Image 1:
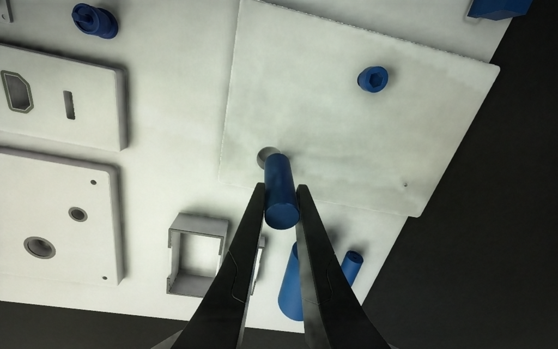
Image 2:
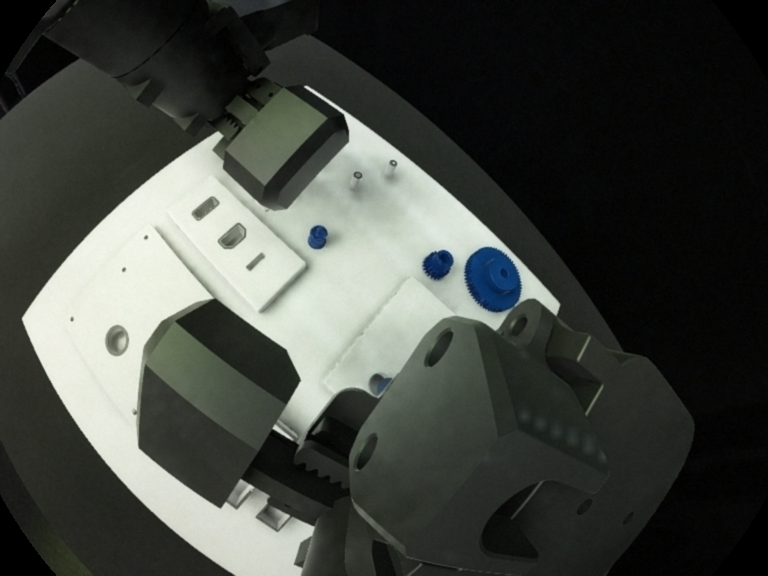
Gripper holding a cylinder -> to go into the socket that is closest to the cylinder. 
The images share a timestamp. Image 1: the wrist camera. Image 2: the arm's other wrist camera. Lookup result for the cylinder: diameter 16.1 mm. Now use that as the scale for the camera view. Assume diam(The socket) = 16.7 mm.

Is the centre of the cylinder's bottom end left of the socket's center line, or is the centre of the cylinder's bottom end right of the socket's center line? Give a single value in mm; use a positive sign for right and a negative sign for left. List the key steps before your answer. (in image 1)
Leading end at (277,164), socket at (269,159)
Gap along the axis ≈ 5.8 mm
Pushed straight in, it lands at (276,161)
Its miss has a component of 7.0 px right
Scale that way ≈ 1.54 px/mm
Offset = 7.0 / 1.54 = 4.5 mm
Answer: 4.5
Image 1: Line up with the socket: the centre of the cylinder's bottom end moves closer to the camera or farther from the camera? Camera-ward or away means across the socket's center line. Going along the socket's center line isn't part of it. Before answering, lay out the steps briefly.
Image 1: leading end at (277,164), socket at (269,159)
Image 2: leading end at (388,389), socket at (380,384)
Let g be the gap along the axis, d the offset away from image 1's camera, and s the offset to the right in image 1
s ≈ 4.5 mm
In image 1 it looks 3.2 mm out along the axis: 0.35 g + 0.94 d - 0.04 s = 3.2
In image 2 it looks 5.0 mm out along the axis: 0.3 g - 0.43 d + 0.85 s = 5.0
Solving: g = 5.9 mm, d = 1.4 mm
Answer: Closer
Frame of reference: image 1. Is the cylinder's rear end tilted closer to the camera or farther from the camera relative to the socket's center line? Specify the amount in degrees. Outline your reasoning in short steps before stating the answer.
If it were straight, the cylinder would be seen about 22° from end-on
It's seen about 29° from end-on
Its rear end leans 29 - 22 = 7° farther from the camera, so its leading end points closer to the camera
Answer: Farther, 7 deg
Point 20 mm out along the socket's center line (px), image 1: (269,171)
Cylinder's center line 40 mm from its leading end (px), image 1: (281,204)
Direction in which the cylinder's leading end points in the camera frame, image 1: [-0.05, -0.52, 0.85]
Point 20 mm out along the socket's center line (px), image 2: (390,384)
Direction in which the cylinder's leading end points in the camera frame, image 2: [-0.27, 0.19, 0.94]
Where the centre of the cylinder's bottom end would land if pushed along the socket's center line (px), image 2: (385,389)
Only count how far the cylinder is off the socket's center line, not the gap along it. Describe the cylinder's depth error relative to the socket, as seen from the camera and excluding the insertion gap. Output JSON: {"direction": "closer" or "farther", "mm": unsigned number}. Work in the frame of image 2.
{"direction": "farther", "mm": 3.5}
